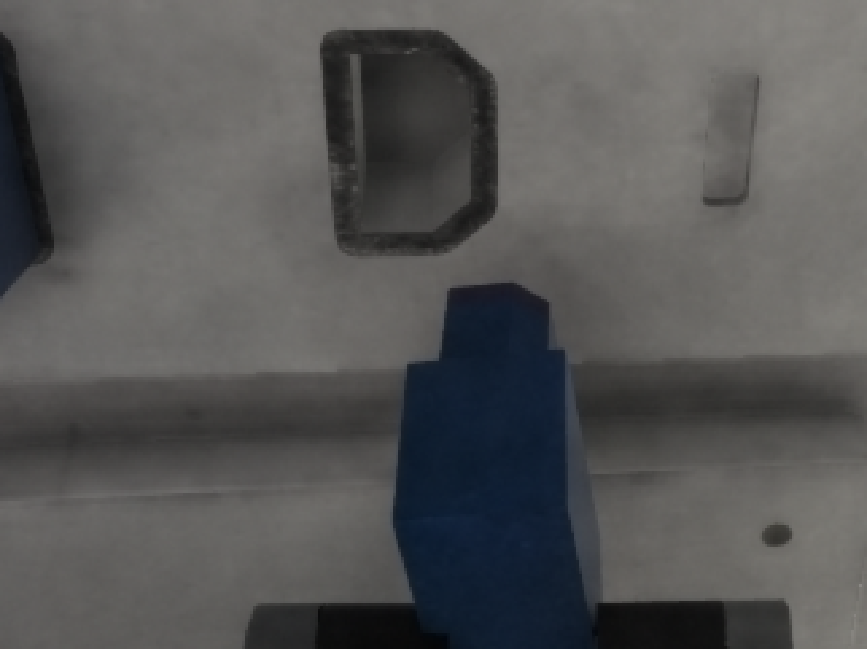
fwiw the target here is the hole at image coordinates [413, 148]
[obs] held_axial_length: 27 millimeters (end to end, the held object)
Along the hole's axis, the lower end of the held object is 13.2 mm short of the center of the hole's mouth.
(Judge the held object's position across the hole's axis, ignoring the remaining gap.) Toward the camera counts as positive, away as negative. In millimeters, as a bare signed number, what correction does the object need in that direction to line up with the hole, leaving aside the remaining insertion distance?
13
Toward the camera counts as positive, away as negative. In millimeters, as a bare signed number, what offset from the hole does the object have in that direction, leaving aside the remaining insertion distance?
-13
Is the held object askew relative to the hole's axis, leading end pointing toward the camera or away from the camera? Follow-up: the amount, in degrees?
0.5° toward
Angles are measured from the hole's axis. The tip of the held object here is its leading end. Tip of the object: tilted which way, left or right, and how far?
4.9° to the right
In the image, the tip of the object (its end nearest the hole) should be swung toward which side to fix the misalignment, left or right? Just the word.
left
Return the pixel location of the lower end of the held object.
[513, 363]
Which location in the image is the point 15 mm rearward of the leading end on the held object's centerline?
[504, 492]
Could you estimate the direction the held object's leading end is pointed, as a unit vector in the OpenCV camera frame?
[-0.04, -0.59, 0.81]
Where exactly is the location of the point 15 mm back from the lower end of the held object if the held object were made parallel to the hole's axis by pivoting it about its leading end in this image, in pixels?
[520, 490]
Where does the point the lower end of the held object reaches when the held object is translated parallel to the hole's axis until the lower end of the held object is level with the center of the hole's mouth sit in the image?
[508, 267]
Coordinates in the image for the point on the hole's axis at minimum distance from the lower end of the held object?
[411, 240]
